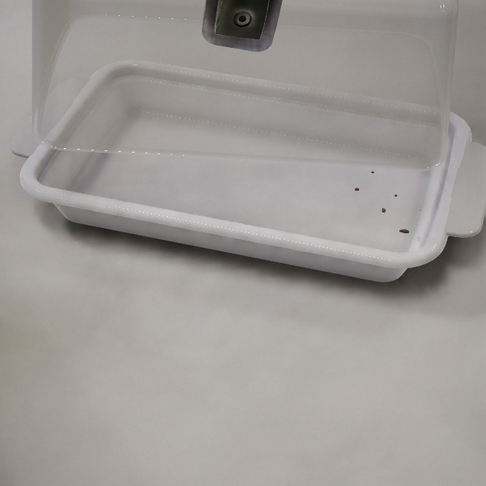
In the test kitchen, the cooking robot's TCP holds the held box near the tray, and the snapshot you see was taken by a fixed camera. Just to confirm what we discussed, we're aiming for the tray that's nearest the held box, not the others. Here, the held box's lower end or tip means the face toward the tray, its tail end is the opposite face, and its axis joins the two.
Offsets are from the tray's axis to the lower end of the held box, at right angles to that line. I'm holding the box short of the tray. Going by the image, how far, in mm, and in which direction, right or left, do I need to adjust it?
3.0 mm, right

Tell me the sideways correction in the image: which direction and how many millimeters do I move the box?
Right, 3.0 mm

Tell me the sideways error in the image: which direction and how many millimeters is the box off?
Left, 3.0 mm

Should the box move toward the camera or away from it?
toward

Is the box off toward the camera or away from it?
away

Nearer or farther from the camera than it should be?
farther

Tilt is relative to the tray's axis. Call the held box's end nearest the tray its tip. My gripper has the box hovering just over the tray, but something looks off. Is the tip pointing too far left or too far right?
Too far left.

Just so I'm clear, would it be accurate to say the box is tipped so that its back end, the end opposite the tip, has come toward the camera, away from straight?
Yes

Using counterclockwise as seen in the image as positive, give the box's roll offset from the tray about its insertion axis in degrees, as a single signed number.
14

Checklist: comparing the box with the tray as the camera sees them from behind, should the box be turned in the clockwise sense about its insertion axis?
Yes

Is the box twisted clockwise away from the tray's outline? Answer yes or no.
No
